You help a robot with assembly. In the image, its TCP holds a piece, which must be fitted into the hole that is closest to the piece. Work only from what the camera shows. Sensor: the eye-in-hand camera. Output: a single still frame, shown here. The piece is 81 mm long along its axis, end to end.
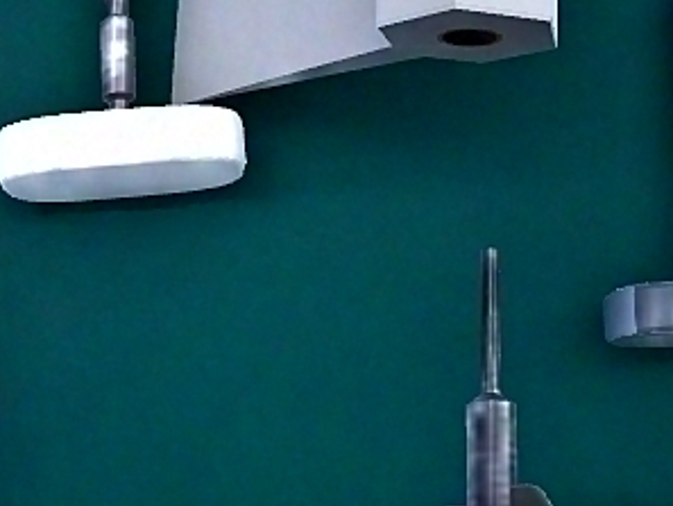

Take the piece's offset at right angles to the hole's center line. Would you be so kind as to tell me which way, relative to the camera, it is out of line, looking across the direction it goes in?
Away from the camera
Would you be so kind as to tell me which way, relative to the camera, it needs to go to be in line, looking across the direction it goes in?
Toward the camera
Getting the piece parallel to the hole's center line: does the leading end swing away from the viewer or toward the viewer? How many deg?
Toward, 15°
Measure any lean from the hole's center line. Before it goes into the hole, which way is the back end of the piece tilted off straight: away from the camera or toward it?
The back end is tilted 15° toward the camera.
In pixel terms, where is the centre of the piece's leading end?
(490, 248)
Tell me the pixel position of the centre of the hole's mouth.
(469, 38)
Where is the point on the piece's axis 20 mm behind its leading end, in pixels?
(491, 413)
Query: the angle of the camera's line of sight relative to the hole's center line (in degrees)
74°
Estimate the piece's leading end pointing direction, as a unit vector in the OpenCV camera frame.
[-0.02, -0.92, 0.39]
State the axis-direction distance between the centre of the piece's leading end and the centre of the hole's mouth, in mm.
25.2 mm
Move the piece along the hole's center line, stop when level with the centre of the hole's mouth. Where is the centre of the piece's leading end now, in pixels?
(490, 44)
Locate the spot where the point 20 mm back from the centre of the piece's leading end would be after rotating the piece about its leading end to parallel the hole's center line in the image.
(490, 416)
